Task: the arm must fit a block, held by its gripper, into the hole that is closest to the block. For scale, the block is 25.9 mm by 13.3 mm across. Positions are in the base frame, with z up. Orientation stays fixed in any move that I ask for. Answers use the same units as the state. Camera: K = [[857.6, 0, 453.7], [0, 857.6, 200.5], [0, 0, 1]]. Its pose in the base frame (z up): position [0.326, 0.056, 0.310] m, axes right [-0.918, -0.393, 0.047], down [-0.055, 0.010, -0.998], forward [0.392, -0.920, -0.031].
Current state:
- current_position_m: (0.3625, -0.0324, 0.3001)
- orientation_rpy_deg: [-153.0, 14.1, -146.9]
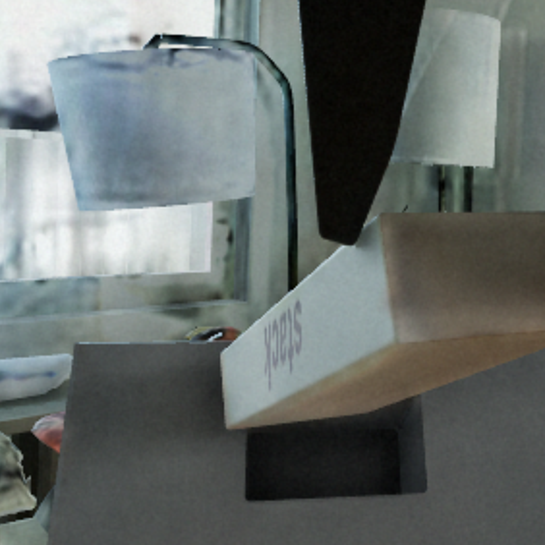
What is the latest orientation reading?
[-153.0, 14.1, -146.9]

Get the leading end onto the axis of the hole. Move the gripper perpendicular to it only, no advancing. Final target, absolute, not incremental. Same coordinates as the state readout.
(0.3533, -0.0328, 0.2922)

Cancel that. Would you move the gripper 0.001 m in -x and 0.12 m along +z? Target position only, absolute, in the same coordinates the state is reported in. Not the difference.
(0.3615, -0.0324, 0.4201)
